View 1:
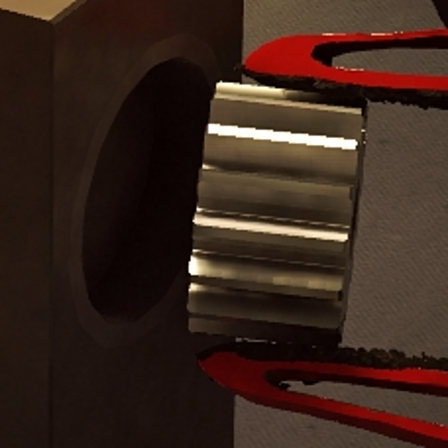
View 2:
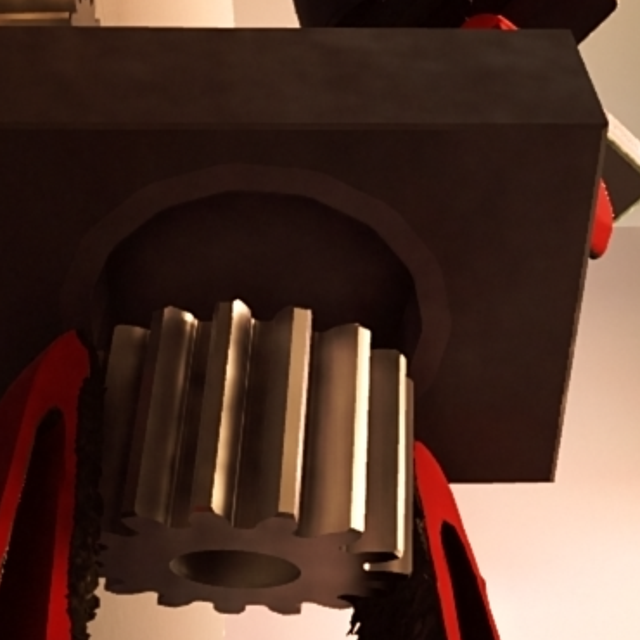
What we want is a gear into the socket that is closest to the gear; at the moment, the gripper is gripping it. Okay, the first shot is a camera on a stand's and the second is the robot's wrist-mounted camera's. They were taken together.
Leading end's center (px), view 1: (203, 206)
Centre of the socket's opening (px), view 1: (150, 191)
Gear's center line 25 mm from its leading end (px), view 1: (351, 223)
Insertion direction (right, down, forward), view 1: [-0.87, -0.24, 0.43]
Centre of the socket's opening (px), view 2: (256, 327)
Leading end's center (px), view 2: (254, 375)
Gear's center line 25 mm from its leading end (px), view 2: (235, 567)
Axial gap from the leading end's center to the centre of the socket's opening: 10.5 mm
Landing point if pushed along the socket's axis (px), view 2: (258, 323)
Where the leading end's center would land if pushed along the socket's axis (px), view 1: (148, 191)

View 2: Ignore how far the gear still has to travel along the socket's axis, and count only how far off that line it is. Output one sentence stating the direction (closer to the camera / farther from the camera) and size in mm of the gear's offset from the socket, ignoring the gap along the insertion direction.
The gear is 0.6 mm closer to the camera.

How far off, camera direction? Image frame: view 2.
0.6 mm too close to the camera.

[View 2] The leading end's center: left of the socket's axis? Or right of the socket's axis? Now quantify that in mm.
Right, 0.1 mm

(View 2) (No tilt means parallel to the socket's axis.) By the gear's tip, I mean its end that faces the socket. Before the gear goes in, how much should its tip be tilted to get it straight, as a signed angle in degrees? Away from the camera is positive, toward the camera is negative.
+22°

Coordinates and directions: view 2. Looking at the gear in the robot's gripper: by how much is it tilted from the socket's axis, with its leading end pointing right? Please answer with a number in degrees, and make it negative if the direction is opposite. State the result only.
1
